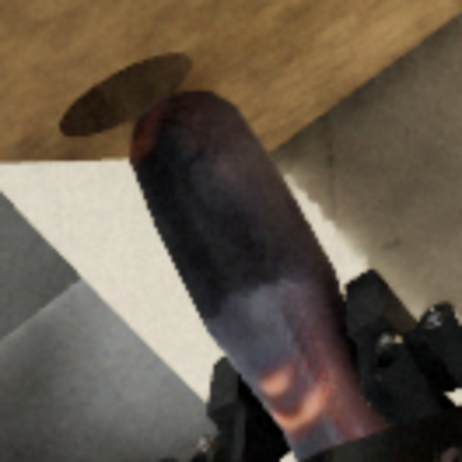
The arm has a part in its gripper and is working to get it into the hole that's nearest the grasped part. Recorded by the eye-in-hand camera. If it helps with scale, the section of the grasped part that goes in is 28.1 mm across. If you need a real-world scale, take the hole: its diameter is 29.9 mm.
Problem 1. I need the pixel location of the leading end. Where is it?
(165, 103)
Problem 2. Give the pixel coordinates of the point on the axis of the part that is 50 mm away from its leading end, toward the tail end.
(280, 310)
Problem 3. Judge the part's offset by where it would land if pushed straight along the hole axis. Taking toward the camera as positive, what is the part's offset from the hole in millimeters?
-13 mm
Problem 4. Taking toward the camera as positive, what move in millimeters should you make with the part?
13 mm
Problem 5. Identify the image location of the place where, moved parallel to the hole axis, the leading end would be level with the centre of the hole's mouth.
(163, 99)
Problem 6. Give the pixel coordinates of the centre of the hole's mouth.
(126, 96)
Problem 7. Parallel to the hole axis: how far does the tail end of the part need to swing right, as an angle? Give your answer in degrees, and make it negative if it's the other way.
1
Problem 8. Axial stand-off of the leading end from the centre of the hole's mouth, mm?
1 mm
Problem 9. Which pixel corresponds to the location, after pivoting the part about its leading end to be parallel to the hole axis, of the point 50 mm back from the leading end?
(282, 309)
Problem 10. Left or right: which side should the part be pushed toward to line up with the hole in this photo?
left
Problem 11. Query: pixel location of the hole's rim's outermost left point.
(60, 133)
